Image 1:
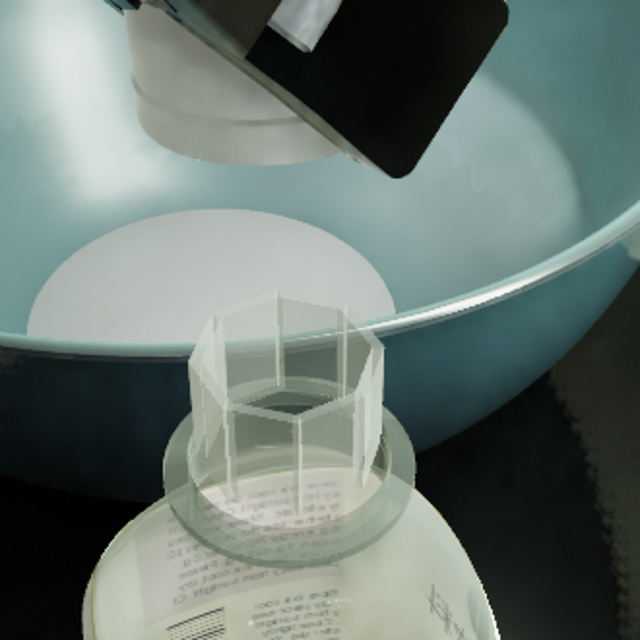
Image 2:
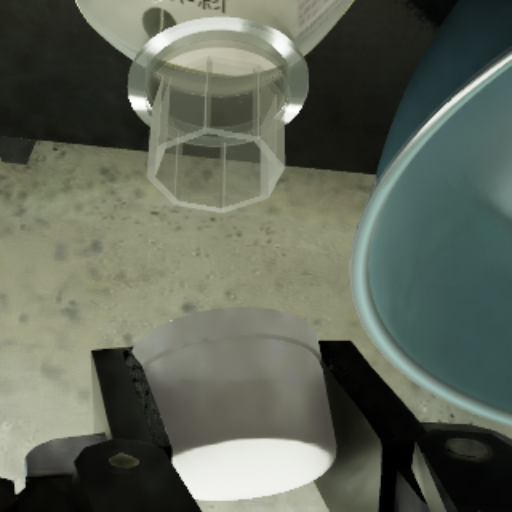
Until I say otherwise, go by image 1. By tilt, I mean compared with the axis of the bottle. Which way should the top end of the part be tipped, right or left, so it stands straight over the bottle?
It should be tipped right.
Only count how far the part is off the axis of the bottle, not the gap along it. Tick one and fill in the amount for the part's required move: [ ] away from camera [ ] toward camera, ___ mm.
Toward camera, 2 mm
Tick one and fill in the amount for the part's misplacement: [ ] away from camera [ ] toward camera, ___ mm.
Away from camera, 2 mm
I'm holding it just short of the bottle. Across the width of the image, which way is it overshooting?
To the left.
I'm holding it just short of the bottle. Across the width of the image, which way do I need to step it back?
To the right.
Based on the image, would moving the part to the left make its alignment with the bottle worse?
Yes
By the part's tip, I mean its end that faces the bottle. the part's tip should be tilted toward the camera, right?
no
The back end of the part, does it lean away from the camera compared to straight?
Yes
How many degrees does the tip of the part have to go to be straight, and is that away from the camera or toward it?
8°, away from the camera
